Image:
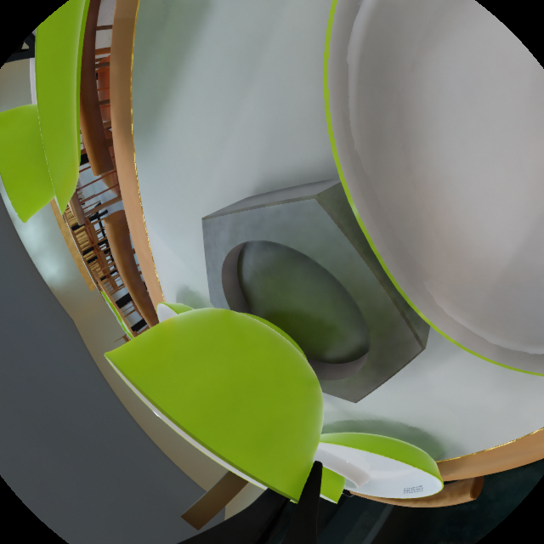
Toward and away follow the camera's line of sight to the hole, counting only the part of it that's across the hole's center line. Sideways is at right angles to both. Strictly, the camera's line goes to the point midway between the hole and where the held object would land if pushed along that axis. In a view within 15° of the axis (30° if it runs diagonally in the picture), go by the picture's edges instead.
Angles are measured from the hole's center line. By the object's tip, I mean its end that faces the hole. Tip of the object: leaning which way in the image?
Left

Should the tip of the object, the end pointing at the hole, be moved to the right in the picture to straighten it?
Yes

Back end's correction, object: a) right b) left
b

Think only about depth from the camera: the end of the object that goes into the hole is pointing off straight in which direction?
Away from the camera

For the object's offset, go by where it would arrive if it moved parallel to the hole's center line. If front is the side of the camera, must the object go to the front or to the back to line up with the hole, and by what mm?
To the front, 30.8 mm.

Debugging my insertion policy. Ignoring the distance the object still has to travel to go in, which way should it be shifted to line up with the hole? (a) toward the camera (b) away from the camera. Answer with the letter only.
a
